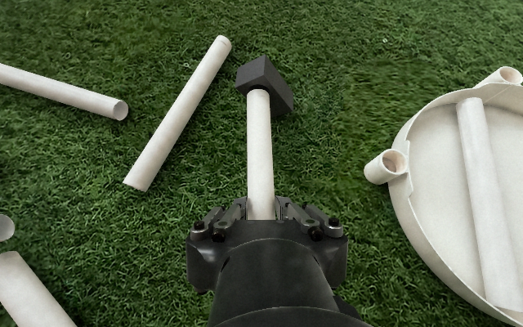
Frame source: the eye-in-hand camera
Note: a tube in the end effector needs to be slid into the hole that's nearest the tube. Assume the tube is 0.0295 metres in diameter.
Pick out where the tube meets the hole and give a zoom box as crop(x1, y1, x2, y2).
crop(210, 70, 310, 170)
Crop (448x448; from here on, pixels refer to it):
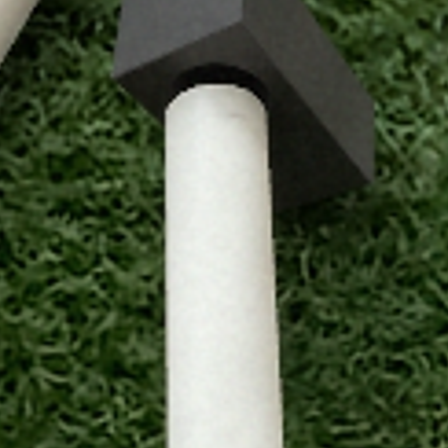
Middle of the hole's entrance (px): (219, 100)
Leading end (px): (215, 117)
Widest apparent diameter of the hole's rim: 103 px
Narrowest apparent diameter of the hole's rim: 69 px
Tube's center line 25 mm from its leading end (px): (218, 188)
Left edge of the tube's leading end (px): (165, 116)
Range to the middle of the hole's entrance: 29.1 cm
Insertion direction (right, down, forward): [0.07, -0.93, 0.35]
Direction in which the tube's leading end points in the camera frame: [-0.03, -0.93, 0.36]
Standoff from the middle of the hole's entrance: 4.2 mm
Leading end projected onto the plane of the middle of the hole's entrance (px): (217, 105)
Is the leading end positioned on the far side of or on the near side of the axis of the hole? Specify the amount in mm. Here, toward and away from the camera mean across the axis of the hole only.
2.7 mm to the far side
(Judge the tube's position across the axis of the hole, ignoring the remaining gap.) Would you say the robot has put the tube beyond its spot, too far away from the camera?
Yes
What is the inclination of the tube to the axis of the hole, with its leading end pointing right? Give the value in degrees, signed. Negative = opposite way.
-6
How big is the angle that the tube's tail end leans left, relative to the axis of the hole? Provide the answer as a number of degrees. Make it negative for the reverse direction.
-6
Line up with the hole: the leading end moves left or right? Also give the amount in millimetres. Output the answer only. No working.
0.6 mm right
